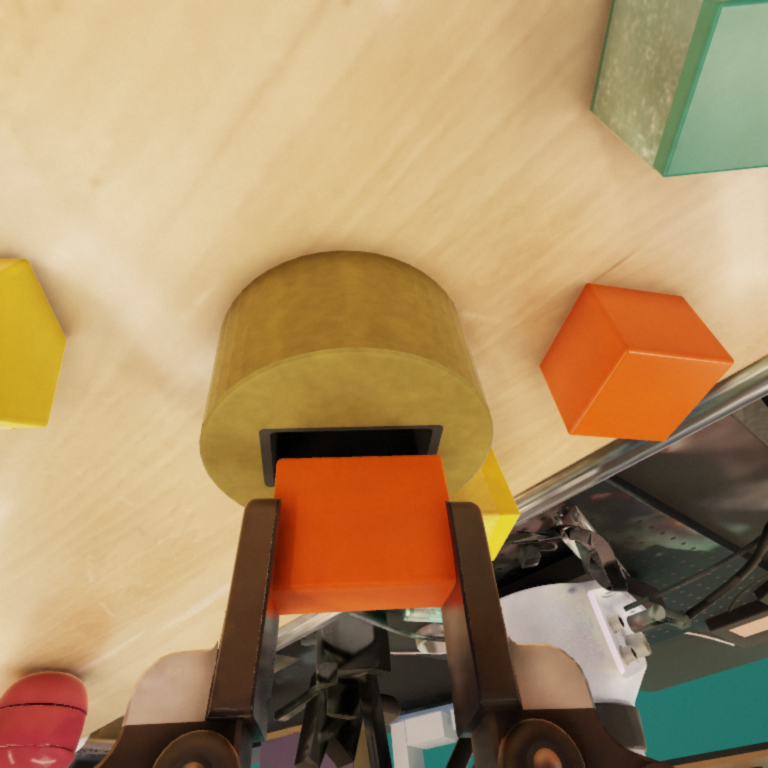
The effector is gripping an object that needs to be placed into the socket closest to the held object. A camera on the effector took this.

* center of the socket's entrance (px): (350, 457)
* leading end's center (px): (358, 479)
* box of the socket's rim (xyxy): [268, 428, 433, 483]
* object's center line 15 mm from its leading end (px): (361, 537)
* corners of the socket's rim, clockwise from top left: (268, 432), (433, 428), (421, 478), (274, 483)
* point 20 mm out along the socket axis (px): (355, 530)
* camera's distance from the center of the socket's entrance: 12.9 cm
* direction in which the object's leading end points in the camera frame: [-0.07, -0.70, 0.71]
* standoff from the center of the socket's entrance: 8.0 mm
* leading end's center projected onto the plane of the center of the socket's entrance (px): (356, 451)
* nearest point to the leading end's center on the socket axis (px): (352, 484)
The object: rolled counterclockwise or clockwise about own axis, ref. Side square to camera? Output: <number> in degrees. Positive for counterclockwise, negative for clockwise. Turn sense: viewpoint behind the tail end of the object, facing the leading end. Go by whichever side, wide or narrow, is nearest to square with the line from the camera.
-3
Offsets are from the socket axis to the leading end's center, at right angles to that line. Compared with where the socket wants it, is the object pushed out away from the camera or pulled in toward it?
Pulled in
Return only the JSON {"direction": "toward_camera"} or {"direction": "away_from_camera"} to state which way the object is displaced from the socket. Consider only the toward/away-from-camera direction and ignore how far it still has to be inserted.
{"direction": "toward_camera"}
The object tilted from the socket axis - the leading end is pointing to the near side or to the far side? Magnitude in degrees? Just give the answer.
1 degree to the far side
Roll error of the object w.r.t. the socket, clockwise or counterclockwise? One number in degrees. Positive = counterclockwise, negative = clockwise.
+1
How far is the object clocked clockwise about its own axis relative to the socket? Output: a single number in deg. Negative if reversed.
-1
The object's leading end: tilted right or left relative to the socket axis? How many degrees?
1 degree right
